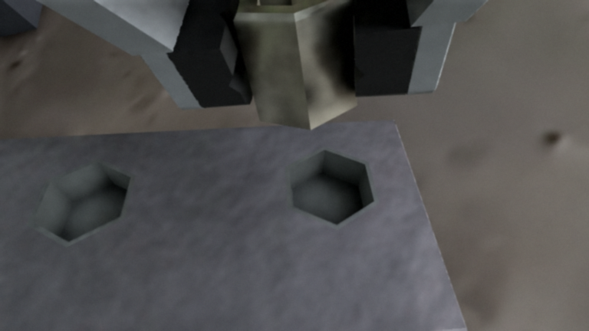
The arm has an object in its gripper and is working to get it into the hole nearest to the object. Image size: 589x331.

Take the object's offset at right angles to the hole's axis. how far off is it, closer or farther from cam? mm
closer, 2 mm

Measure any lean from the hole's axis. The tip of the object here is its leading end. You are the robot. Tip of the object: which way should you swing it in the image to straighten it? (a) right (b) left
b

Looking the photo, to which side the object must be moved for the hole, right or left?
Right

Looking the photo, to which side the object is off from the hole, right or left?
Left

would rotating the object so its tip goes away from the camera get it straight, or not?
yes

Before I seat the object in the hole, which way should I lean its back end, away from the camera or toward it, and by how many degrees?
Toward the camera, by 10 degrees.
